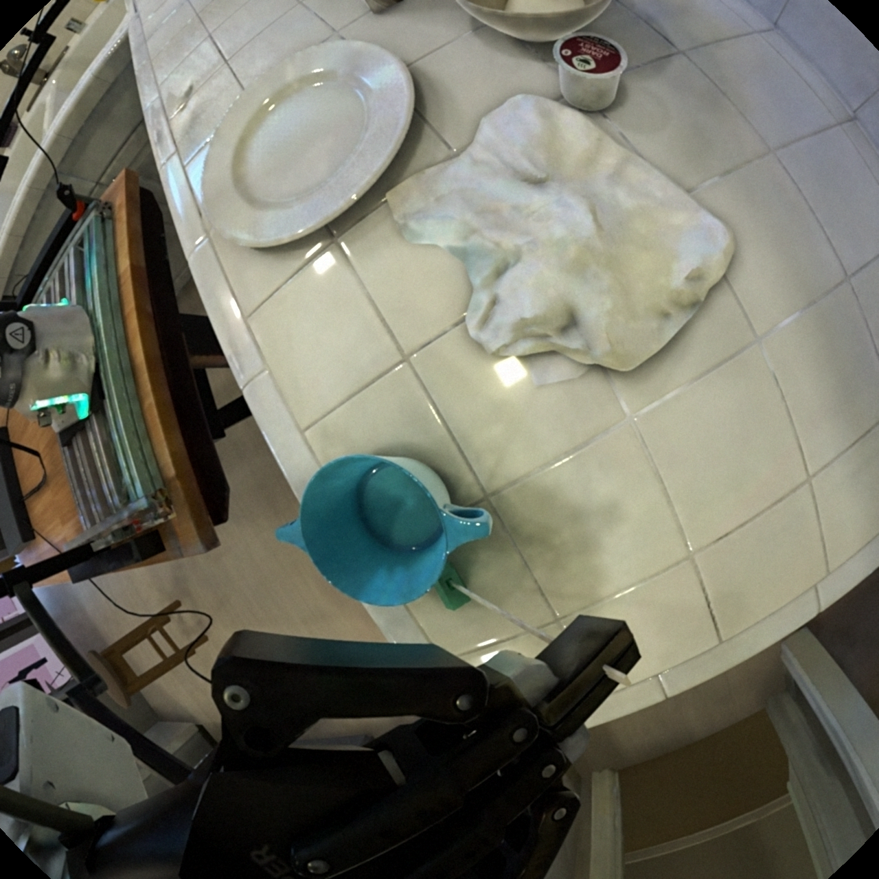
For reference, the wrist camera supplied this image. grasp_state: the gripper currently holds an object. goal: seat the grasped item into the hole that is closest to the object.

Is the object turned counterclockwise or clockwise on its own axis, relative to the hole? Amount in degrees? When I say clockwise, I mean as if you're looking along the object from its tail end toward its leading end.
Can't tell exactly from this view: somewhere between 19° clockwise and 15° counterclockwise. I'd look again from closer, or from another side.

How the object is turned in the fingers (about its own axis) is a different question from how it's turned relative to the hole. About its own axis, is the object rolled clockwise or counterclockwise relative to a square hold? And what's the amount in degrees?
Hard to tell from this view: probably between 6° clockwise and 28° counterclockwise. I'd look again from closer, or from another side.

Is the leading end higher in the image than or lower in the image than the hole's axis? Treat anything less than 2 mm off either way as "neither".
neither

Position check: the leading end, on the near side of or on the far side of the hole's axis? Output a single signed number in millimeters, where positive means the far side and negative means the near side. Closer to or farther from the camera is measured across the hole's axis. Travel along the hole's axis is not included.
-1.5

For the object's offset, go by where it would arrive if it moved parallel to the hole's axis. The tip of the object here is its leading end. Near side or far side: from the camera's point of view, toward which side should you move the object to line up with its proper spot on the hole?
Far side

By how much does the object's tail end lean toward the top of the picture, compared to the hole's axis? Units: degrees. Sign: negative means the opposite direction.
-7

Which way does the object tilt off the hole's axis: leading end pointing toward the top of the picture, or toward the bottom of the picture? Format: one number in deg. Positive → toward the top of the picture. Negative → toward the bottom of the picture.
7

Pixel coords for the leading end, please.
(451, 583)

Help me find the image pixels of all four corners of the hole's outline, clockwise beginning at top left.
(444, 580), (451, 577), (457, 588), (450, 591)

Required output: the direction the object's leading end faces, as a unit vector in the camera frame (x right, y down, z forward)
[-0.23, 0.18, 0.96]

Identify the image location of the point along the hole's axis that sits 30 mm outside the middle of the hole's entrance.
(468, 587)

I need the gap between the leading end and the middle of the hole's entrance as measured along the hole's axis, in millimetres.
5.4 mm

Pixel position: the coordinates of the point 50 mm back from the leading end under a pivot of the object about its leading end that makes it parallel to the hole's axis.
(484, 587)

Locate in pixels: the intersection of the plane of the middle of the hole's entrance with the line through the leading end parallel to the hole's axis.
(449, 582)
